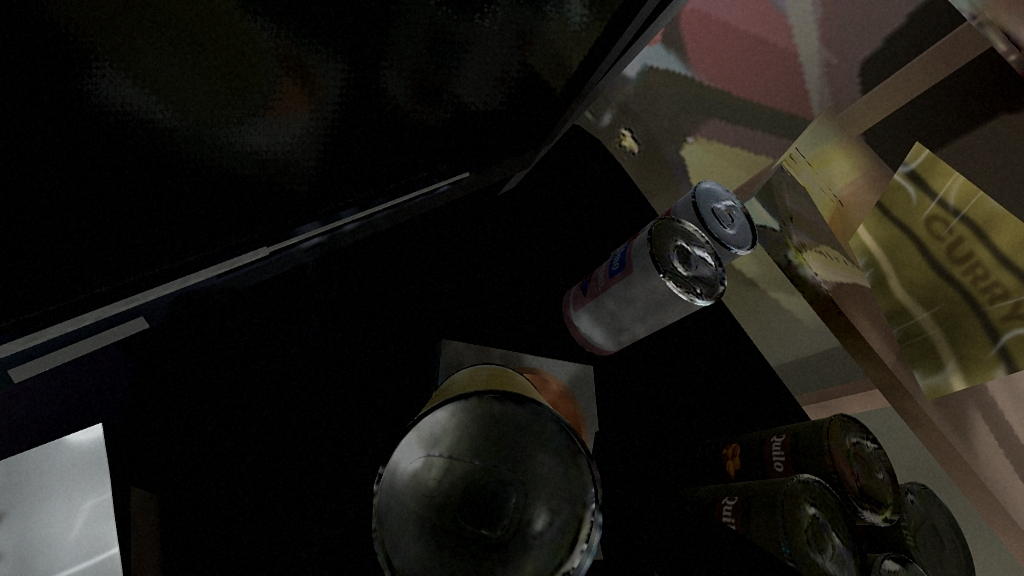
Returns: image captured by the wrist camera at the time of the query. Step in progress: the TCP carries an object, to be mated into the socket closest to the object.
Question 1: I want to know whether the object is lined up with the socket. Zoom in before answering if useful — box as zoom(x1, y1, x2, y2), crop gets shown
zoom(230, 76, 730, 576)
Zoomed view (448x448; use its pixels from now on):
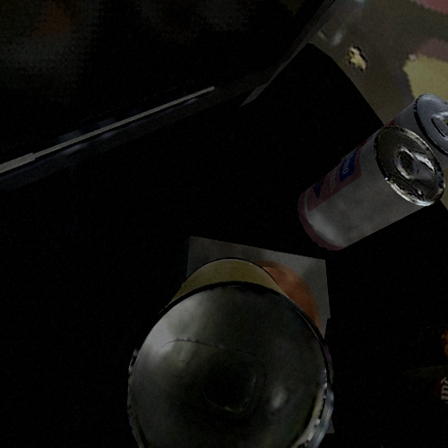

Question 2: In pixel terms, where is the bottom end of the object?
(229, 313)

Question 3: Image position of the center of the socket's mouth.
(272, 317)

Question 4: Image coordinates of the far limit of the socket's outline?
(310, 300)

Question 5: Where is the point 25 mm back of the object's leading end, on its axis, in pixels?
(230, 326)

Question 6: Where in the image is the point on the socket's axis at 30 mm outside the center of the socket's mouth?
(302, 306)

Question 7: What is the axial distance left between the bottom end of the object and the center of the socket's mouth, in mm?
19.9

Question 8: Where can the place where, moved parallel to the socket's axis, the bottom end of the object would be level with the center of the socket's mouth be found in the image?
(214, 320)

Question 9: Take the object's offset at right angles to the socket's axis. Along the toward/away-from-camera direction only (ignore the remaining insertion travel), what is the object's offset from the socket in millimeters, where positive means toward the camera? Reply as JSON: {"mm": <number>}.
{"mm": 33.4}

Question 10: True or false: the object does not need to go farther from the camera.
False

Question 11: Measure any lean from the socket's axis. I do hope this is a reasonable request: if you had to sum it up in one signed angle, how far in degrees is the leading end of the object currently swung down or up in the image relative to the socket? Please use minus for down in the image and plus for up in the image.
+12.7°

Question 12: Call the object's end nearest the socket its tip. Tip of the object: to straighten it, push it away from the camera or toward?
Toward
